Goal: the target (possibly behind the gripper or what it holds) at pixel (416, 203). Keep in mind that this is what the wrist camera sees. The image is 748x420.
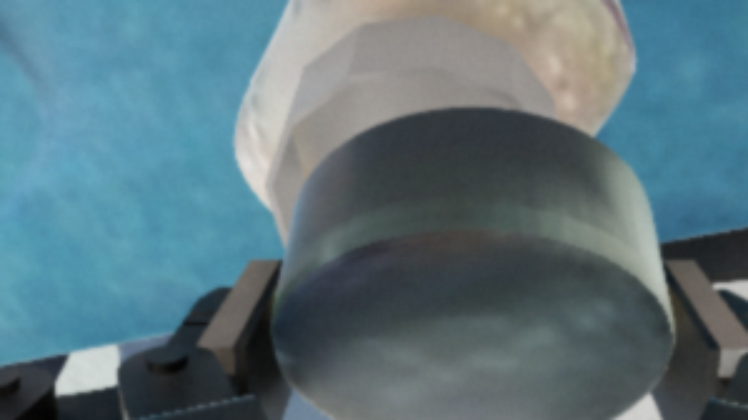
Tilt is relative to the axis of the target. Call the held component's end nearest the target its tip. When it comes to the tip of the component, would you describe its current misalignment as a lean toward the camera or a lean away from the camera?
Toward
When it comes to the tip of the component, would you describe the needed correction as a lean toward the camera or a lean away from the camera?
Away
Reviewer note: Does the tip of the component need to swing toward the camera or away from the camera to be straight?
The tip needs to swing 12° away from the camera.
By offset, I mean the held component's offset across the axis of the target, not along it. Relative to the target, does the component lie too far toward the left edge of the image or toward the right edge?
It lies too far toward the right edge.
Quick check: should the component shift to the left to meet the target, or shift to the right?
It should shift to the left.
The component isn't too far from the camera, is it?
No, it isn't.
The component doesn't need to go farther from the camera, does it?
Yes, it does.
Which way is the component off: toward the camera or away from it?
Toward the camera, 1.0 mm.
